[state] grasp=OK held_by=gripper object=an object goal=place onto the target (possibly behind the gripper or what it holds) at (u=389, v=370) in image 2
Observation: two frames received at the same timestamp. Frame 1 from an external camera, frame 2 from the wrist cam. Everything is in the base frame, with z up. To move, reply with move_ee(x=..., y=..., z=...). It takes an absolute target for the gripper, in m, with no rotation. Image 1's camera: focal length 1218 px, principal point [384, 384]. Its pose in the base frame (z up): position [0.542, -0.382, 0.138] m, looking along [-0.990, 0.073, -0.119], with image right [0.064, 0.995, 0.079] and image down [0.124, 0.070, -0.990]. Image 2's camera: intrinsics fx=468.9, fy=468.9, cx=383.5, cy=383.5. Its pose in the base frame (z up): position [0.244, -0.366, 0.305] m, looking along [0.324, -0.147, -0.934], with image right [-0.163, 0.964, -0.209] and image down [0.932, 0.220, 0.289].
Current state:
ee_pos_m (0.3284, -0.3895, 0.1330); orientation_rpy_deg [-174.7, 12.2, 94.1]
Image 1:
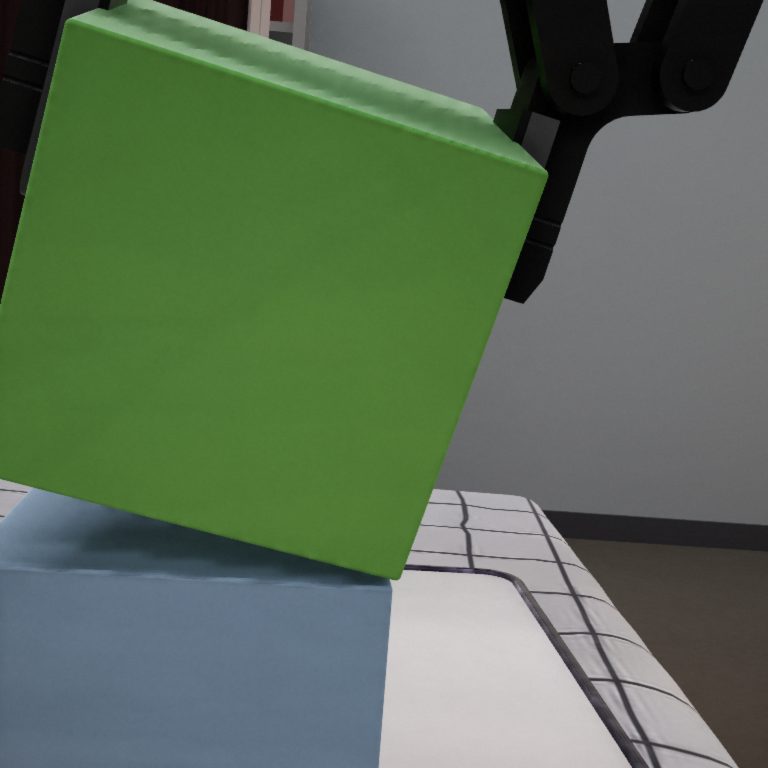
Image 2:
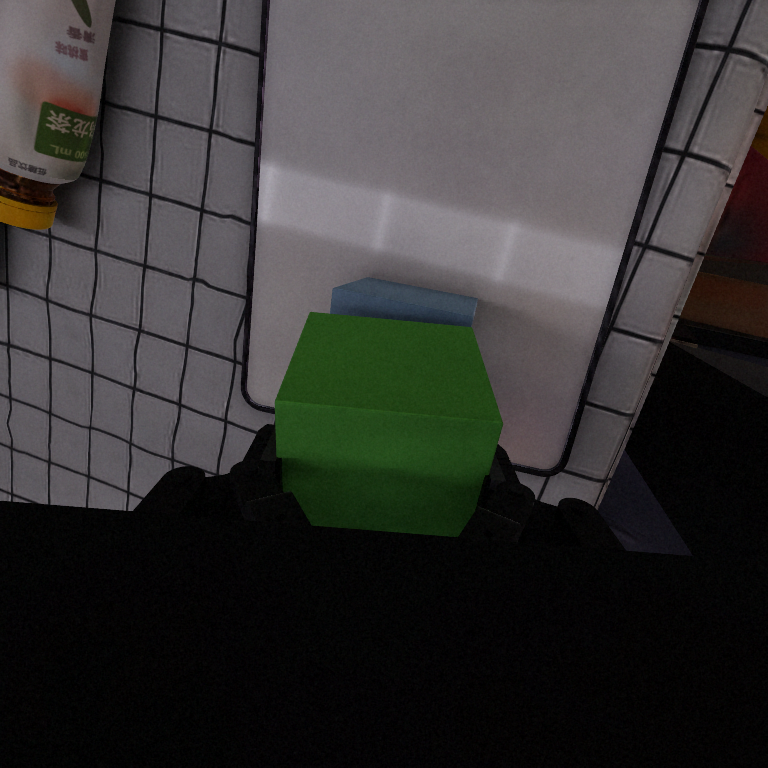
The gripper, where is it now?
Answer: (0.3284, -0.3895, 0.1330)
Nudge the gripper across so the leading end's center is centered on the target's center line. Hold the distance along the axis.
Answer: move_ee(x=0.3250, y=-0.3905, z=0.1330)
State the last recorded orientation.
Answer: [-174.7, 12.2, 94.1]
